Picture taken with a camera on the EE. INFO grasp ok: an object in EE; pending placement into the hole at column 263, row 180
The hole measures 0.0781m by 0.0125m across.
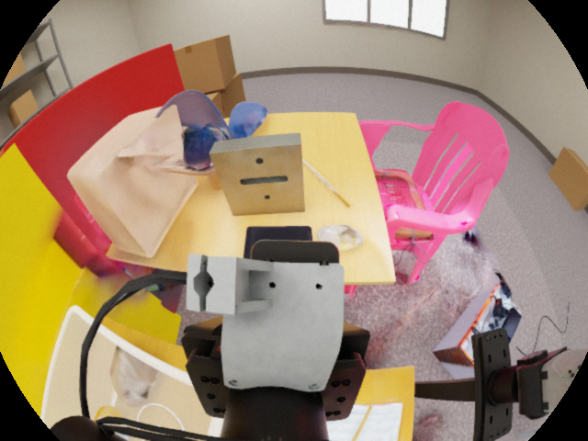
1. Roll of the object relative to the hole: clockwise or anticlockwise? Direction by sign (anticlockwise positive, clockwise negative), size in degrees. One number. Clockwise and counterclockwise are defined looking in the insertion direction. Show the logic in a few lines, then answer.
Across its leading end, its midline runs from [247, 227] to [310, 227]
Matched to the hole, that would run from [248, 229] to [310, 225]
So it's rolled about 5° clockwise
Answer: -5

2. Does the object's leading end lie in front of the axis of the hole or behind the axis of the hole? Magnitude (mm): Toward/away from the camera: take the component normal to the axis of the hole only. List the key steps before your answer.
Leading end at [278, 227], hole at [263, 180]
Gap along the axis ≈ 115.7 mm
Pushed straight in, it lands at [281, 167]
Its miss has a component of 14.9 px toward the viewer
Scale that way ≈ 0.49 px/mm
Offset = 14.9 / 0.49 = 30.4 mm
Answer: 30.4 mm in front

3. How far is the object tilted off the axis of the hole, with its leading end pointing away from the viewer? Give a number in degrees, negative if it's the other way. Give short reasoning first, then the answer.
Leading end at [278, 227]
10 mm back along its center line: [278, 234]
If it were straight, that would be at [278, 234]
The difference has a component of 0.0 px toward the viewer
At about 0.51 px/mm, that's 0.0 / 0.51 = 0.0 mm
Its back end leans asin(0.0 / 10) = 0° that way
Answer: 0

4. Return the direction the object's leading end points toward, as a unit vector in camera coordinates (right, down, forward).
[-0.03, -0.77, 0.63]

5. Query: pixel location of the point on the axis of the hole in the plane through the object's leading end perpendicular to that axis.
[256, 240]
